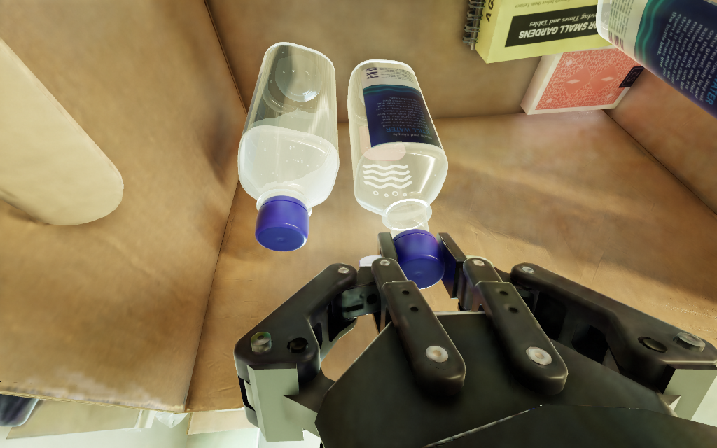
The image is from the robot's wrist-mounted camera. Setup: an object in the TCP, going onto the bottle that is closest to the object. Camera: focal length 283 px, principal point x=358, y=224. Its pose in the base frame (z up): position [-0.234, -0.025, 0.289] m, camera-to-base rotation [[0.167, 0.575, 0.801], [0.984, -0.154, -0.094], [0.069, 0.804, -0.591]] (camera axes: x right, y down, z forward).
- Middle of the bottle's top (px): x=411, y=239
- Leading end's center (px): x=412, y=246
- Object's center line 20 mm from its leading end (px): x=418, y=272
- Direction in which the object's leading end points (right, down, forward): [0.00, -0.64, 0.77]
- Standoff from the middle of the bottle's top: 8.7 mm
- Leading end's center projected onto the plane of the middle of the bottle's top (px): x=410, y=233
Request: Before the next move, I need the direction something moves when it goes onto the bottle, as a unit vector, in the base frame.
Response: [0.00, 0.00, -1.00]
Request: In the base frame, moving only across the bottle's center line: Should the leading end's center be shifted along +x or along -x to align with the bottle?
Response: +x
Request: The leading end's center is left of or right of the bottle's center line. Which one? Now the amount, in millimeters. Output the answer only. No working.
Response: Left, 0.3 mm
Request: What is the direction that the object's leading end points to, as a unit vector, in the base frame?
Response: [0.24, 0.03, -0.97]
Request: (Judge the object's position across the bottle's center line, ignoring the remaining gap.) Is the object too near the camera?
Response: Yes
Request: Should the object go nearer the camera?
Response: No
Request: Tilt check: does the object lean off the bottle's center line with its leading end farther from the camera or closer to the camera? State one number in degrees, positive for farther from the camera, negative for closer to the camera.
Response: +14.2
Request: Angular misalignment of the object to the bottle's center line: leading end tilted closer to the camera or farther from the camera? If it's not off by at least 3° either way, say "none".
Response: Farther
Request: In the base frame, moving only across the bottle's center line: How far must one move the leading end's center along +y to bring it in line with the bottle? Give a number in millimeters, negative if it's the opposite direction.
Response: +0.9
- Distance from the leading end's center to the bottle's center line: 6.2 mm
